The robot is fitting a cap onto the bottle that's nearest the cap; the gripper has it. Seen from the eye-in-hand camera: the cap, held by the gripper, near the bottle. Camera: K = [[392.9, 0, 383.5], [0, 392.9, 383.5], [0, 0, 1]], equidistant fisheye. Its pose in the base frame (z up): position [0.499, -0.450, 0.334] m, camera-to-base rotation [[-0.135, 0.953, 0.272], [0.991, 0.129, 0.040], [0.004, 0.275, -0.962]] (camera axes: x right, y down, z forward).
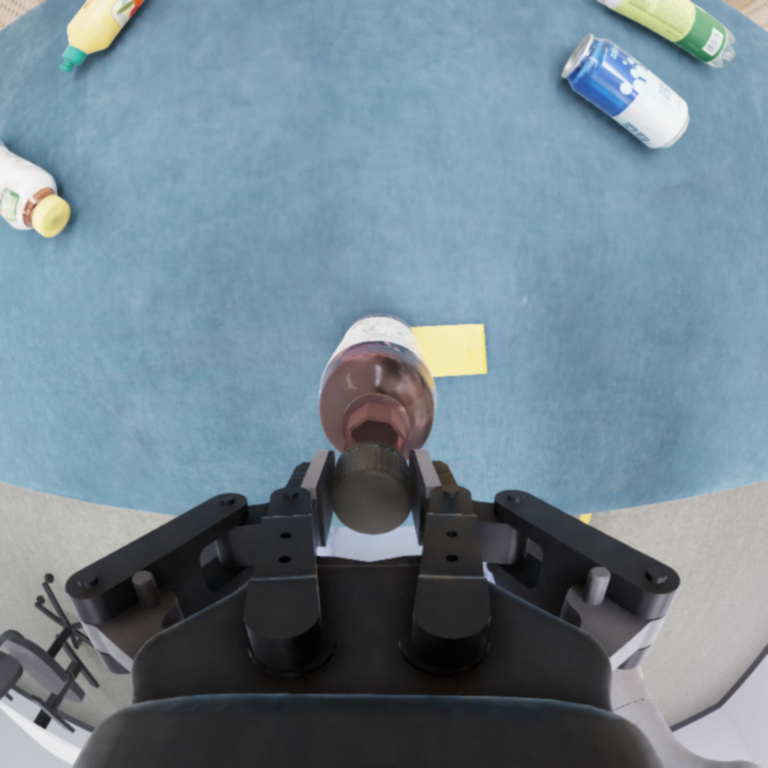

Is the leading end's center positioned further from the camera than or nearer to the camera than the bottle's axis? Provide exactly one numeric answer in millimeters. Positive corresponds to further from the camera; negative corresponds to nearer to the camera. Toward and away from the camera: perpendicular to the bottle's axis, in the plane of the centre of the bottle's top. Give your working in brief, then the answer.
Leading end at (372, 475), bottle at (374, 445)
Gap along the axis ≈ 4.8 mm
Pushed straight on, it lands at (372, 469)
Its miss has a component of 23.9 px further from the camera
Scale that way ≈ 2.22 px/mm
Offset = 23.9 / 2.22 = 10.8 mm
=> 10.8
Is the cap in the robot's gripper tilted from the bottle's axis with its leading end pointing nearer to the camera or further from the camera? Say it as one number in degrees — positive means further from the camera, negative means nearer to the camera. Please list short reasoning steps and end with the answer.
If it were straight, the cap would be seen about 29° from end-on
It's seen about 34° from end-on
Its tail end leans 34 - 29 = 5° further from the camera, so its leading end points nearer to the camera
=> -5
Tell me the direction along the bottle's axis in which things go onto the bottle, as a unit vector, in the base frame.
[0.00, 0.00, -1.00]
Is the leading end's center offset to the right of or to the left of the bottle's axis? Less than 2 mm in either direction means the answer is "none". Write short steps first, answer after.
Leading end at (372, 475), bottle at (374, 445)
Gap along the axis ≈ 4.8 mm
Pushed straight on, it lands at (372, 469)
Its miss has a component of 0.8 px to the left
Scale that way ≈ 2.5 px/mm
Offset = 0.8 / 2.5 = 0.3 mm
=> none
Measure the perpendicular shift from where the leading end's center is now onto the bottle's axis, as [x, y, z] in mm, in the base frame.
[-10.7, -0.6, 0.0]
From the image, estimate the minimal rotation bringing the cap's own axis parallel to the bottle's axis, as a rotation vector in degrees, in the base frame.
[1, -4, 0]
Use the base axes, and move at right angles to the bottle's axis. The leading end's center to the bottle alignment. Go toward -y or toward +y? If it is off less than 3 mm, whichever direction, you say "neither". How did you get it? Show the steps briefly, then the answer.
Move to the right ≈ 0.3 mm, along [-0.08, 1.00, 0.00]
Move further from the camera ≈ -10.8 mm, along [1.00, 0.08, 0.00]
y: 0.3 × 1.0 + -10.8 × 0.08 = -0.6 mm
=> neither
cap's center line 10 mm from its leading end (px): (372, 489)
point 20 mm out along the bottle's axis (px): (373, 469)
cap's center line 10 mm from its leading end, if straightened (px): (371, 488)
